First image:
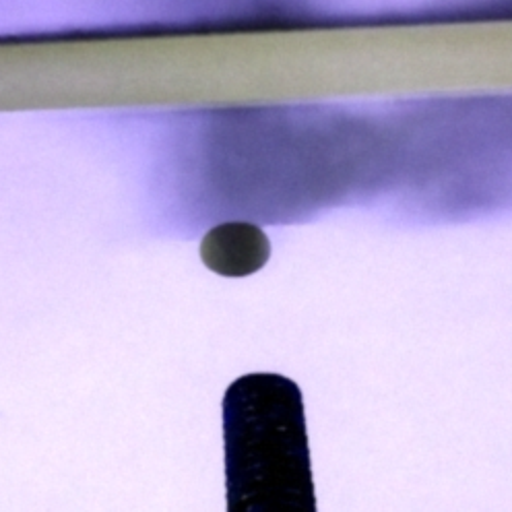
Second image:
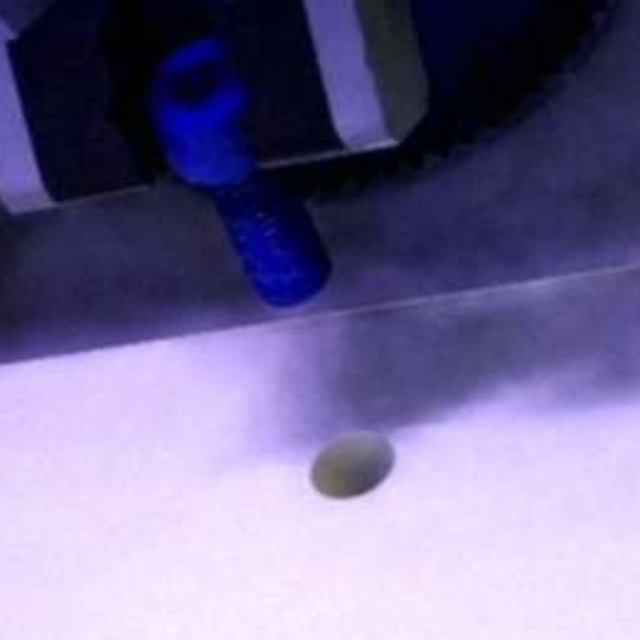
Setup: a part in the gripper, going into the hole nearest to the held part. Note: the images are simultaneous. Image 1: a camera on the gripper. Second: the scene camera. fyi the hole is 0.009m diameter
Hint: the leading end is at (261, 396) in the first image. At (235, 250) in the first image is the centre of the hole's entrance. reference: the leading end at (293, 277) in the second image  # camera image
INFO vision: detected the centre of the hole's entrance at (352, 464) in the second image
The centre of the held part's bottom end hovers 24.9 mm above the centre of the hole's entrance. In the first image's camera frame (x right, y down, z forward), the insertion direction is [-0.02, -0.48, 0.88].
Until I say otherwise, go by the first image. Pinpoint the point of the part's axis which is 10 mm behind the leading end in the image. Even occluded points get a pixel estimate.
(268, 484)

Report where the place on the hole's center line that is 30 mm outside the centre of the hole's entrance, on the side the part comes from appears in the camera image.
(249, 459)

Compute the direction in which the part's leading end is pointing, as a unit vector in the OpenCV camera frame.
[0.00, -0.48, 0.88]

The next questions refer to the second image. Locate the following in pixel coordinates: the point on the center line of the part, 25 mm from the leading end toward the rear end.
(211, 106)

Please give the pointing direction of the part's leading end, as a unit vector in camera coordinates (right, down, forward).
[0.33, 0.63, 0.70]

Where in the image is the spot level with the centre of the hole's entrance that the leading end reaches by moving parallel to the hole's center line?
(369, 441)

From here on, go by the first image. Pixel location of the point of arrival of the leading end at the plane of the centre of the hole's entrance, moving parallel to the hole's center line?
(247, 232)

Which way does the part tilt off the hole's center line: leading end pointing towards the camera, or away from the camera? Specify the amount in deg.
Towards, 0.2 degrees

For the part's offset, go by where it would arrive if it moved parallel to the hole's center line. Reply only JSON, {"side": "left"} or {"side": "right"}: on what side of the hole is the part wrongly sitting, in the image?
{"side": "right"}

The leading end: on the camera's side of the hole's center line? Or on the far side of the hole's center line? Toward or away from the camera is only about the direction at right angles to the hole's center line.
Camera's side

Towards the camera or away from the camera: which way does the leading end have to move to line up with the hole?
Away
